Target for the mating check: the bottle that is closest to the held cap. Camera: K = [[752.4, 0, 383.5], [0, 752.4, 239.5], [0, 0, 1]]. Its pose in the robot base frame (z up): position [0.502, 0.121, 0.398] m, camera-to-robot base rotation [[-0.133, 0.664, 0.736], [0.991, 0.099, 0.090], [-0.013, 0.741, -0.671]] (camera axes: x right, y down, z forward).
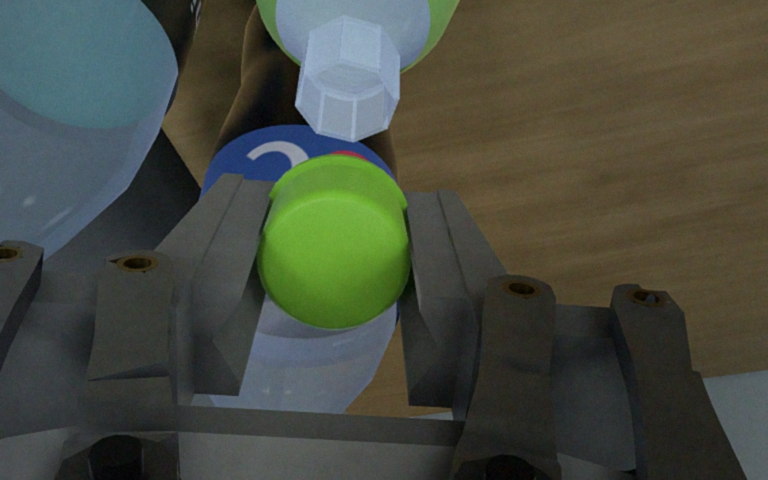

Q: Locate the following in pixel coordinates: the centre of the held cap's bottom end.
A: (336, 227)

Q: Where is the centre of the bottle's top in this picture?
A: (346, 102)

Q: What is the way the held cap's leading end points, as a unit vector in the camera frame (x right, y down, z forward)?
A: [-0.03, -0.34, 0.94]

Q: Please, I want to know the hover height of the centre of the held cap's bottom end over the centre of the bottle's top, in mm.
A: 42.4

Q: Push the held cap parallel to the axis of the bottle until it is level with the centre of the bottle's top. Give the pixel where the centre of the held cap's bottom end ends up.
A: (345, 107)

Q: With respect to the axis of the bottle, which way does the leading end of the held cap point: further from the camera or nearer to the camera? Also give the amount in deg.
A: 28° further

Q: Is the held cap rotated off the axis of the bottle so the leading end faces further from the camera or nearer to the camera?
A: Further

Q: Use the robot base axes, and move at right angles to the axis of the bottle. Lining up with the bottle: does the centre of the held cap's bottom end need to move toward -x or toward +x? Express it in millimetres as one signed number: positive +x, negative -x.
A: -1.7

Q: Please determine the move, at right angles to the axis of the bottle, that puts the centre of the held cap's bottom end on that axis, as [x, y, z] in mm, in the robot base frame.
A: [-1.7, 0.1, 0.0]

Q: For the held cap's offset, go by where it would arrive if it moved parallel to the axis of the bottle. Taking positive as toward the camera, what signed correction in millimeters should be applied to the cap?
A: +1.7 mm

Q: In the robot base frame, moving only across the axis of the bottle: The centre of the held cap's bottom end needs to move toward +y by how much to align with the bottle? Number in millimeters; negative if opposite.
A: 0.1

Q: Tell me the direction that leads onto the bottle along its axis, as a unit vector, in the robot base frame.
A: [0.00, 0.00, -1.00]
